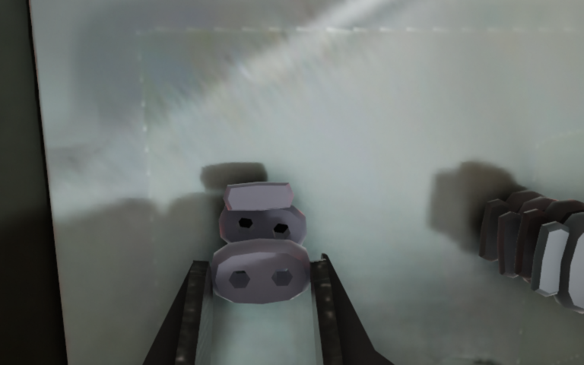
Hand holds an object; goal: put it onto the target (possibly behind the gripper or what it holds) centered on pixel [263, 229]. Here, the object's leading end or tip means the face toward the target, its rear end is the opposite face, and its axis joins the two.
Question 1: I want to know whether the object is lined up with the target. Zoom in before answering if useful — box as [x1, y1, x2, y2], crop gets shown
[210, 160, 390, 340]
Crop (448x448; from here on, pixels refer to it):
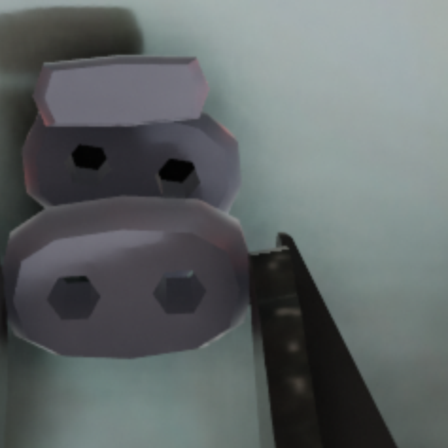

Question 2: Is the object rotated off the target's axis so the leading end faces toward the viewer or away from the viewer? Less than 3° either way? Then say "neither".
toward

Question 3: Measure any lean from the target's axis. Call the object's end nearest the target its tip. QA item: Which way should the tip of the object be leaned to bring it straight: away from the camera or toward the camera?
The tip should be leaned 7° away from the camera.

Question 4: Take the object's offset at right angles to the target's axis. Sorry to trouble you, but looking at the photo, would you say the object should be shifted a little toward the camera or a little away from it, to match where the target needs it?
toward

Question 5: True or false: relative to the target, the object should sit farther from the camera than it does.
False

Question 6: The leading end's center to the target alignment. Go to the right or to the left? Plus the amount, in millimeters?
1 mm right

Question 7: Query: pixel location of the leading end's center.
(127, 259)

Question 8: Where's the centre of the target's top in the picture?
(133, 173)

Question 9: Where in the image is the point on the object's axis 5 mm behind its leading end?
(127, 283)

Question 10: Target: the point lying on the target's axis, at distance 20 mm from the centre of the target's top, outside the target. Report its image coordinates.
(134, 231)

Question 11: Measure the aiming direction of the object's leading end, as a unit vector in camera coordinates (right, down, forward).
[-0.04, -0.26, 0.96]

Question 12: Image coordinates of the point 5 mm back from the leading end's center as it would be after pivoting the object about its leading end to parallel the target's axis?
(128, 277)

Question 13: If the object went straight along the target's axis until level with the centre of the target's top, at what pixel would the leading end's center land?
(127, 225)

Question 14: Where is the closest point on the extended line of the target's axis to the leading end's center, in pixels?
(133, 202)
